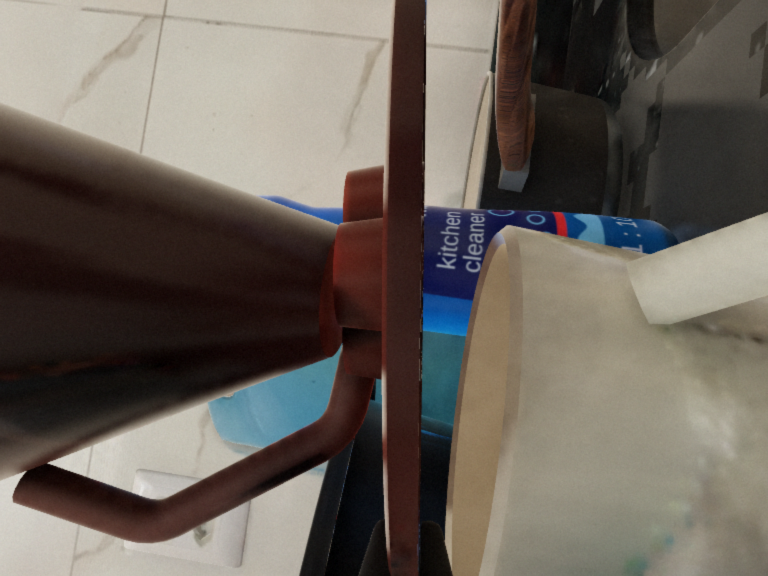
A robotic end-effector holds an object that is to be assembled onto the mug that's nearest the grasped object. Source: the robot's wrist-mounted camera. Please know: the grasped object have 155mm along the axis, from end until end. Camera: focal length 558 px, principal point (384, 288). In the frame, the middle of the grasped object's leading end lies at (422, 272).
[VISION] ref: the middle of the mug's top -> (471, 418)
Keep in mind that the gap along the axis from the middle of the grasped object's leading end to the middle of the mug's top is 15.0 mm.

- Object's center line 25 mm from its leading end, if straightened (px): (319, 259)
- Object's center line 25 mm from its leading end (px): (318, 271)
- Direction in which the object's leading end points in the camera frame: [1.00, 0.01, -0.07]
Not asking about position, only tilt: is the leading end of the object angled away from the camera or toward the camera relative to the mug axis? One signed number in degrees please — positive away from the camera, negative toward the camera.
-1.0
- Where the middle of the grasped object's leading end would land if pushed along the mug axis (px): (486, 281)
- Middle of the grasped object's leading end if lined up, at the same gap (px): (404, 408)
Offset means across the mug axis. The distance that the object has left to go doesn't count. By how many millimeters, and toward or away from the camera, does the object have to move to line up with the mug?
5.1 mm toward the camera.
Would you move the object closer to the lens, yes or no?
Yes
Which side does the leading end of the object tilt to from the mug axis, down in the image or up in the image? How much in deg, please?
Up, 6.9 degrees
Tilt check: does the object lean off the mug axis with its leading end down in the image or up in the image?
Up
